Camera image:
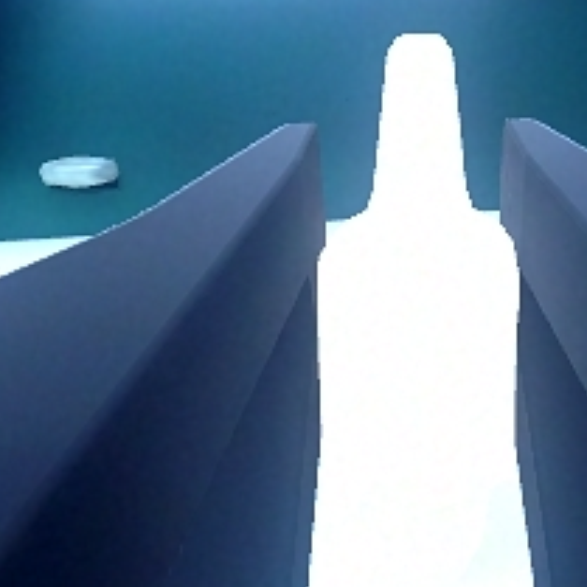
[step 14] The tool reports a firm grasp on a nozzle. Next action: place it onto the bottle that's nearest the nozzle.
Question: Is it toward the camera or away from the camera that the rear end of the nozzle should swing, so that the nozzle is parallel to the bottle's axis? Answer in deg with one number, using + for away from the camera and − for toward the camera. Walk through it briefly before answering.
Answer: If it were straight, the nozzle would be seen about 24° from end-on
It's seen about 55° from end-on
Its rear end leans 55 - 24 = 31° away from the camera, so its lower end points toward the camera
Answer: -31
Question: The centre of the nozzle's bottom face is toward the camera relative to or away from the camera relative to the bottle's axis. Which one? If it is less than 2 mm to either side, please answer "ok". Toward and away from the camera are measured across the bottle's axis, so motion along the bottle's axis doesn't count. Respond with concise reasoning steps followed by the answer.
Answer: Lower end at (419, 446), bottle at (419, 466)
Gap along the axis ≈ 4.5 mm
Pushed straight on, it lands at (419, 466)
Its miss has a component of 0.4 px toward the camera
Scale that way ≈ 10.45 px/mm
Offset = 0.4 / 10.45 = 0.0 mm
Answer: ok
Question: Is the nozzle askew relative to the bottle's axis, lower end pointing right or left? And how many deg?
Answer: Right, 3 degrees
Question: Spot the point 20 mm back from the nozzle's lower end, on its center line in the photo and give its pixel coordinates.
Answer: (413, 237)
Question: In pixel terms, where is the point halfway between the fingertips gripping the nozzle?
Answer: (411, 184)
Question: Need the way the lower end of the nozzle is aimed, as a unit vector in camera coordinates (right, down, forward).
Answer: [0.01, 0.92, 0.40]
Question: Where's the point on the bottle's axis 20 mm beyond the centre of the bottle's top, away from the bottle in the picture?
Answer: (421, 360)
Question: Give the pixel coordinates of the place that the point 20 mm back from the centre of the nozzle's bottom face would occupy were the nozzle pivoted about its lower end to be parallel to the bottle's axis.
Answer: (422, 331)
